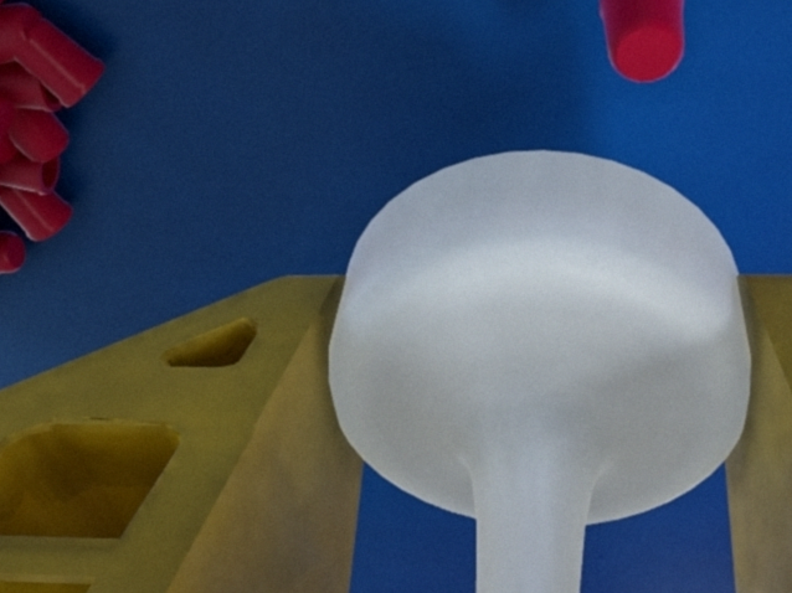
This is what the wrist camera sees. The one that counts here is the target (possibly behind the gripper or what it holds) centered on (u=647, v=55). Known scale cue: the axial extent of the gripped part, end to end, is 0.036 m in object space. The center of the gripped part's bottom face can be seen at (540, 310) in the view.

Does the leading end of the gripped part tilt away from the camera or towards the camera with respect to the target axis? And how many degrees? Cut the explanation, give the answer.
2 deg away
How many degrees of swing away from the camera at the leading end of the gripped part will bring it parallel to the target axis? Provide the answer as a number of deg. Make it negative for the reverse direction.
-2
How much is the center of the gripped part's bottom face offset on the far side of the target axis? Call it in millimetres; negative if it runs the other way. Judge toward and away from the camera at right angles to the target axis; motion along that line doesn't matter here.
5.9
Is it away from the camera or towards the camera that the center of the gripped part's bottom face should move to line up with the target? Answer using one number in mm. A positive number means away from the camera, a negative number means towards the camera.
-5.9
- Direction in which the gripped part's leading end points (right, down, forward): [0.08, -0.71, 0.70]
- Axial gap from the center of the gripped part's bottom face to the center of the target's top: 27.6 mm
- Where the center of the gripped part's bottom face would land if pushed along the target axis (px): (544, 114)
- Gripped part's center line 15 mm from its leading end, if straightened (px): (536, 460)
